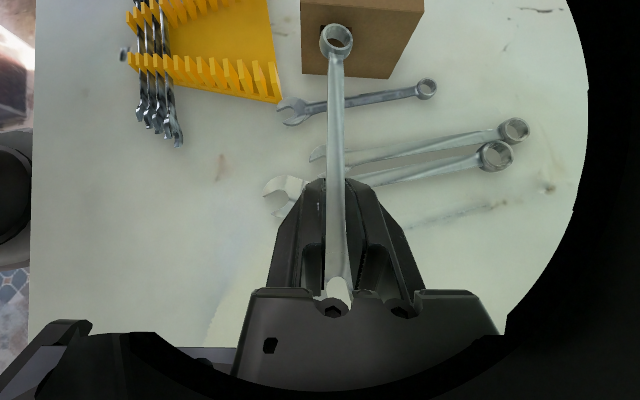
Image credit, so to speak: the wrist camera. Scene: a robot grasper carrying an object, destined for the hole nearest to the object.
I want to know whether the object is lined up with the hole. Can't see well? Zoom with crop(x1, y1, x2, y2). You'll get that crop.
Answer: crop(230, 0, 420, 190)
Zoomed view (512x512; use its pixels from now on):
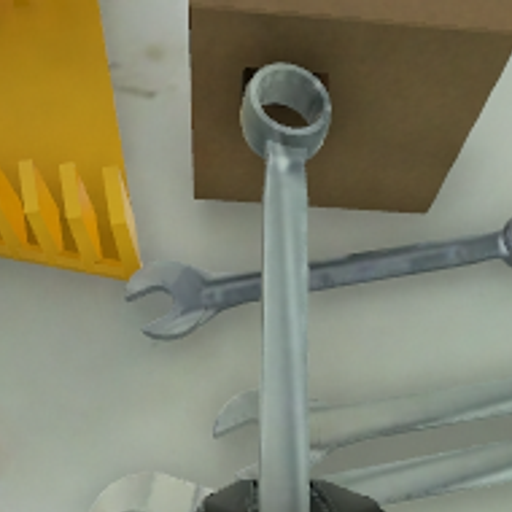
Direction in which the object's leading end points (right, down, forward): [0.02, -0.98, 0.20]
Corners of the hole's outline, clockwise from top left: (241, 67), (332, 74), (324, 109), (239, 103)
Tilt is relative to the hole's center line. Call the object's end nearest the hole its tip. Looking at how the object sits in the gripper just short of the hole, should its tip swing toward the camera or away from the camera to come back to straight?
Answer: Its tip should swing 2° toward the camera.
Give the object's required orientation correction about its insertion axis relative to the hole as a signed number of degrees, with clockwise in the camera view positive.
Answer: -8°
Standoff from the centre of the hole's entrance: 3.9 mm
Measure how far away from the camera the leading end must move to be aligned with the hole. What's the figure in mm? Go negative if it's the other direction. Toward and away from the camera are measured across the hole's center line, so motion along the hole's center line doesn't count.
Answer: 6.2
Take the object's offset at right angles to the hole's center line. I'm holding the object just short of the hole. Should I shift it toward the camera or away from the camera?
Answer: I should shift it away from the camera.
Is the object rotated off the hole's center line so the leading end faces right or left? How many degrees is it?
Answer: 0°
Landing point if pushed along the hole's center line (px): (286, 62)
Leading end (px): (285, 78)
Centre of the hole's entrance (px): (284, 89)
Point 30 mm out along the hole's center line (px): (282, 213)
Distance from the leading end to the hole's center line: 6.2 mm
